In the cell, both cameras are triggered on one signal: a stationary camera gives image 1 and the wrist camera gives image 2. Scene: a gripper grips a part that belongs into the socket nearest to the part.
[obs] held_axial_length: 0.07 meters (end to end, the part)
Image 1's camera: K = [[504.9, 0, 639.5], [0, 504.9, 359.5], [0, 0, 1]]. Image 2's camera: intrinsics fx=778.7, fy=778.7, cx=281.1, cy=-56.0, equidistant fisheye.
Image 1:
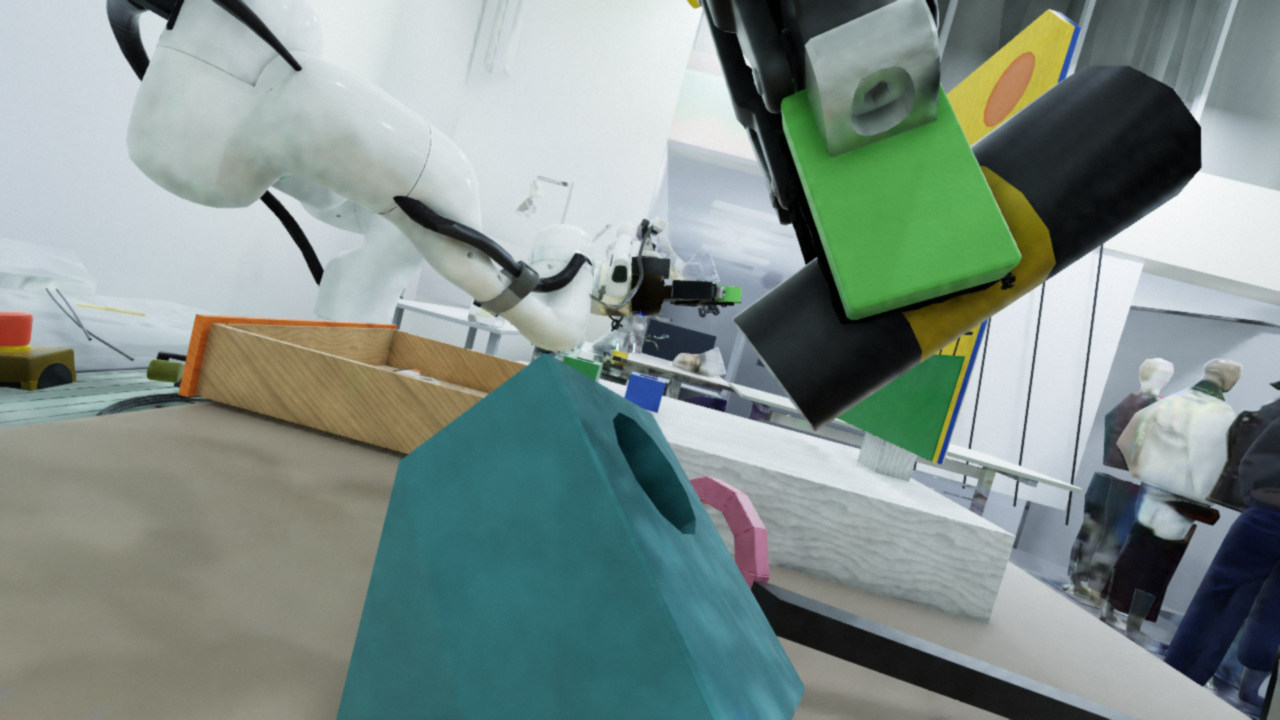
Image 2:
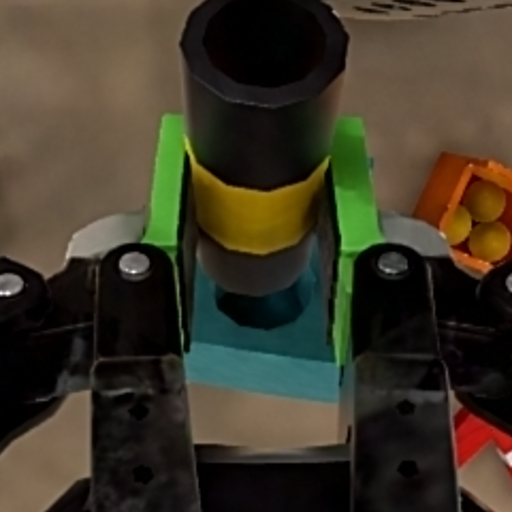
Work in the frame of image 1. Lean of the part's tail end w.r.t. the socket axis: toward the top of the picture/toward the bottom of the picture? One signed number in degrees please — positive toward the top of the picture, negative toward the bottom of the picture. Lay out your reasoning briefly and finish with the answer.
Leading end at [771, 373]
50 mm back along its center line: [1009, 210]
If it were straight, that would be at [1010, 212]
The difference has a component of 3.1 px toward the top of the picture
At about 5.78 px/mm, that's 3.1 / 5.78 = 0.5 mm
Its tail end leans asin(0.5 / 50) = 1° that way, so its leading end points toward the bottom of the picture
So: +1

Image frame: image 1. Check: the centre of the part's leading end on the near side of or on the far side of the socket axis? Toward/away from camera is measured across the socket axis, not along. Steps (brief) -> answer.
Image 1: leading end at [771, 373], socket at [655, 471]
Image 2: leading end at [253, 244], socket at [262, 282]
Let g be the gap along the axis, d the offset away from image 1's camera, and s the offset downward in image 1
s ≈ -3.2 mm
In image 1 it looks 29.0 mm out along the axis: 0.97 g + 0.26 d = 29.0
In image 2 it looks -2.6 mm across the axis (right is positive): -0.97 d - 0.22 s = -2.6
Solving: g = 29.0 mm, d = 3.4 mm
So: far side
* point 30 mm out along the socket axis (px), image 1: [786, 384]
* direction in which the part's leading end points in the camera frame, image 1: [-0.80, 0.58, 0.17]
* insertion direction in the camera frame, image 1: [-0.80, 0.57, 0.17]
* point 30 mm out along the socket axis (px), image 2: [266, 228]
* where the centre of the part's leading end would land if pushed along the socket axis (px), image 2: [251, 294]
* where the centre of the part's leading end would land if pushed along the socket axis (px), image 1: [650, 454]
